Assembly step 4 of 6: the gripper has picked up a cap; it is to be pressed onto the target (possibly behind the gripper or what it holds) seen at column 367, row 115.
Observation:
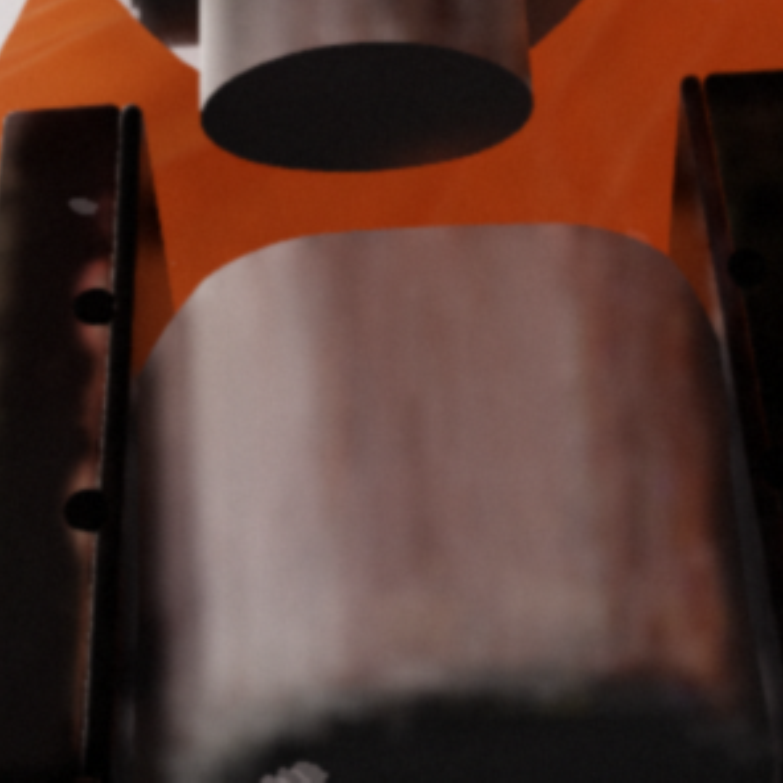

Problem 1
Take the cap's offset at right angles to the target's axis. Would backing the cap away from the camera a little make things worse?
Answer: Yes

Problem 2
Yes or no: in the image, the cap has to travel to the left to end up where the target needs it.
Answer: Yes

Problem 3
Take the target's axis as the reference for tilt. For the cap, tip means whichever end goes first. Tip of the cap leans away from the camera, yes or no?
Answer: Yes

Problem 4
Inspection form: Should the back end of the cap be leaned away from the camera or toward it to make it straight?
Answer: The back end should be leaned 7° away from the camera.
